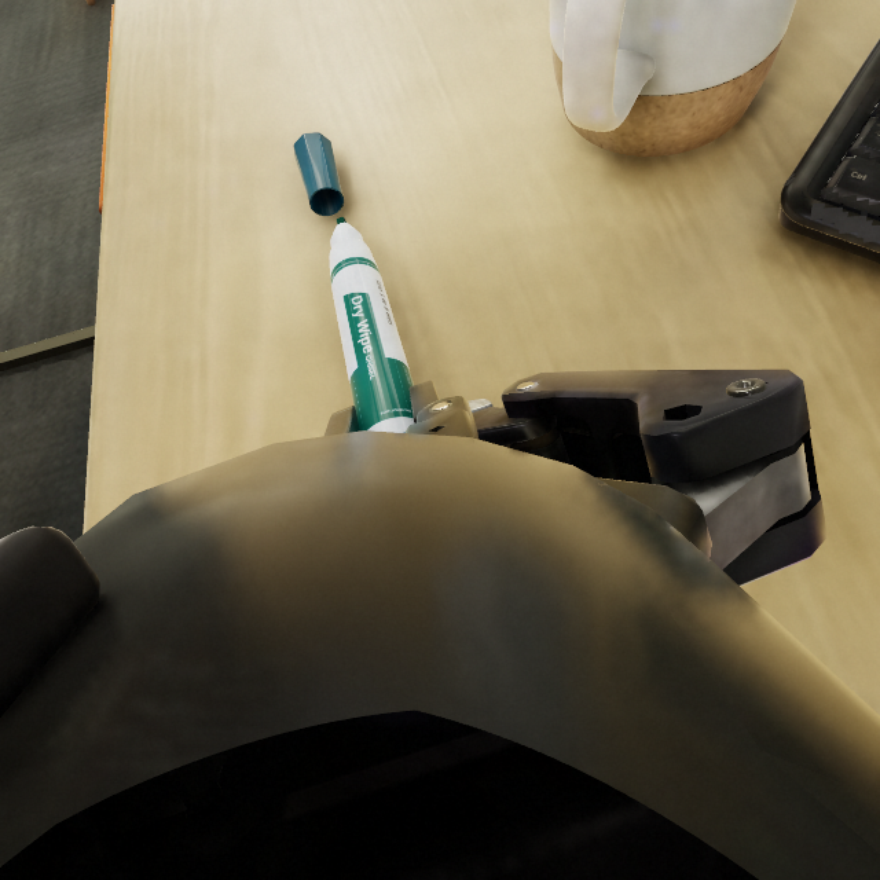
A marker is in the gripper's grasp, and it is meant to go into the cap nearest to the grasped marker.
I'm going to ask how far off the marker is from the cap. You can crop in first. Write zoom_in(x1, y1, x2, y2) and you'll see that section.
zoom_in(260, 120, 420, 280)
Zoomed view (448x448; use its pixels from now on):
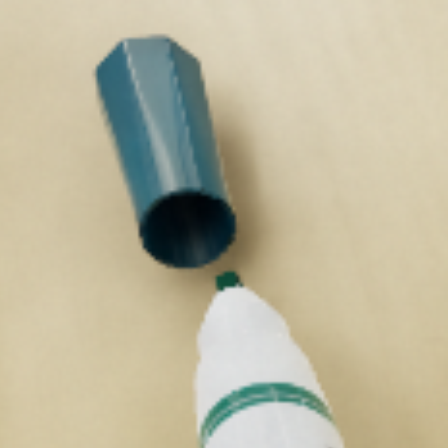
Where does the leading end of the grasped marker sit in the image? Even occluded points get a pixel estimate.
(230,282)
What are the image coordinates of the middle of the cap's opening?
(188,229)
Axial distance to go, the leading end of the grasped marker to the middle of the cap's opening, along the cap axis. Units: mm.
21 mm
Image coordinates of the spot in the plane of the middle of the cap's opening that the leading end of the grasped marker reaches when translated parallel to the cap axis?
(202,182)
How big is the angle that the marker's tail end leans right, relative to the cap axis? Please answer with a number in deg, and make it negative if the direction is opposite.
-1
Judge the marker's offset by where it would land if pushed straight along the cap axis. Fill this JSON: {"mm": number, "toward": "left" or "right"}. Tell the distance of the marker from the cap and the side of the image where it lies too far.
{"mm": 4, "toward": "right"}
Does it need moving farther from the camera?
Yes.
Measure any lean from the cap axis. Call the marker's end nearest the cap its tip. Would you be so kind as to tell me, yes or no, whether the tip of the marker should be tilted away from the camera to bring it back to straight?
No
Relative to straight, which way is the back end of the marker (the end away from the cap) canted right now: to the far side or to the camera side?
Camera side
